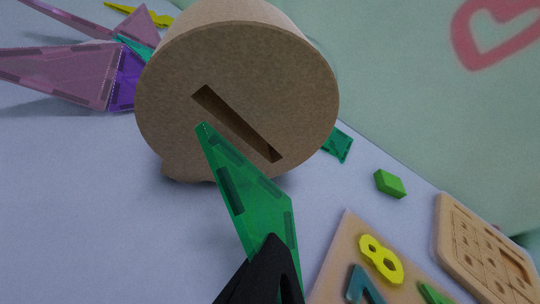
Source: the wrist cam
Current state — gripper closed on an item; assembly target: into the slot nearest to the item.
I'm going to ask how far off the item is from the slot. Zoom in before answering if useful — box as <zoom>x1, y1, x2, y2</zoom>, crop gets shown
<zoom>60, 14, 350, 304</zoom>
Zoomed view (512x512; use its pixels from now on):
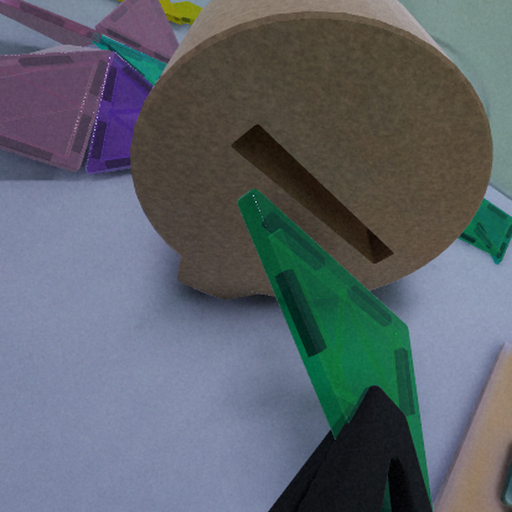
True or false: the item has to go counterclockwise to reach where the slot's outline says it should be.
False.
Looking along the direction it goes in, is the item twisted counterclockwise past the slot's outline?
Yes.
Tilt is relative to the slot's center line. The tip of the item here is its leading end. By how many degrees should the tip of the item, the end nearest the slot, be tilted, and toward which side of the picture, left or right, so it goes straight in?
8° to the left
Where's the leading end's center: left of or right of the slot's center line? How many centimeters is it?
Right, 0.04 cm
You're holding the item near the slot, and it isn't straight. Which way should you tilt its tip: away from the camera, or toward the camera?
toward
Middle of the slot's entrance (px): x=330, y=211
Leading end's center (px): x=340, y=273
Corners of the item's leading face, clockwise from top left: x=241, y=198, x=256, y=186, x=407, y=324, x=394, y=329
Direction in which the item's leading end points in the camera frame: [-0.03, -0.66, 0.75]
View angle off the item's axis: 47°
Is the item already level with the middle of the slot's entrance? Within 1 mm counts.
No
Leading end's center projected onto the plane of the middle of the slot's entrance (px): x=331, y=211
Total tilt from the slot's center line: 12°
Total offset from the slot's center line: 0.05 cm
